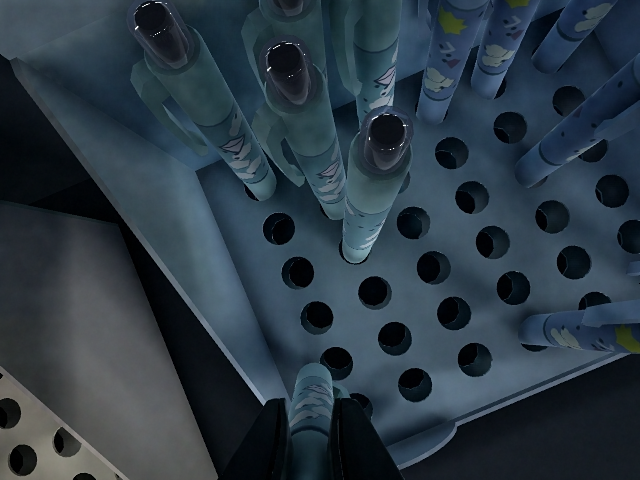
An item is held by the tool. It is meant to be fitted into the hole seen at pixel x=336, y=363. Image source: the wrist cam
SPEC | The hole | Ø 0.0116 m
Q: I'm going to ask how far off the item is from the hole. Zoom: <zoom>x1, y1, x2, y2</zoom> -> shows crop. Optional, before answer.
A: <zoom>240, 310, 370, 440</zoom>
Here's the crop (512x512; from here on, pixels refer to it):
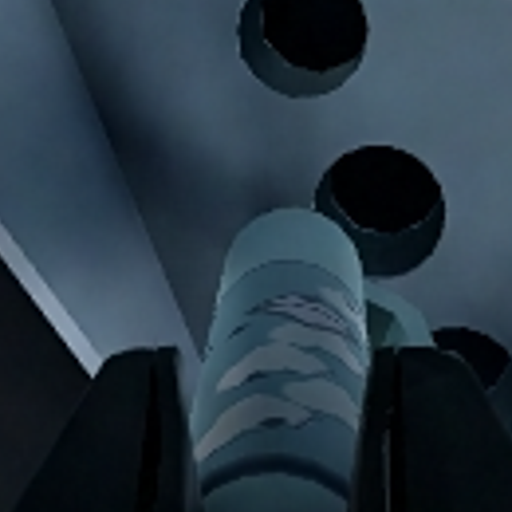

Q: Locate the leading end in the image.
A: (294, 251)

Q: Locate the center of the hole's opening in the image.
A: (378, 212)

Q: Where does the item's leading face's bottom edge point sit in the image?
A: (294, 299)

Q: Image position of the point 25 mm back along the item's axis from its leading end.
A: (290, 307)

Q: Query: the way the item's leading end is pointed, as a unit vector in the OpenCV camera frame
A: [0.00, 0.07, 1.00]

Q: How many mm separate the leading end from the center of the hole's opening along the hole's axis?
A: Unclear when looking along the axis: about 0 to 8 mm. A side view would help.

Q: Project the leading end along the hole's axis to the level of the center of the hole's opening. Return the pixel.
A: (295, 248)

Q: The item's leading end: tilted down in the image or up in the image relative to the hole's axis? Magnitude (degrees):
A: 1° down

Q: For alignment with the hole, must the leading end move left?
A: No

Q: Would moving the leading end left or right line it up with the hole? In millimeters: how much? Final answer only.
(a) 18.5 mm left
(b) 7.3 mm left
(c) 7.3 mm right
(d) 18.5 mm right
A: c

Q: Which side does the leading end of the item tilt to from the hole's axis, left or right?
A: Left

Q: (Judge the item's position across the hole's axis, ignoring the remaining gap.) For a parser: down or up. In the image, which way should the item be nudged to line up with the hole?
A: up

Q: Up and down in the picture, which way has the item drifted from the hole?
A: Down
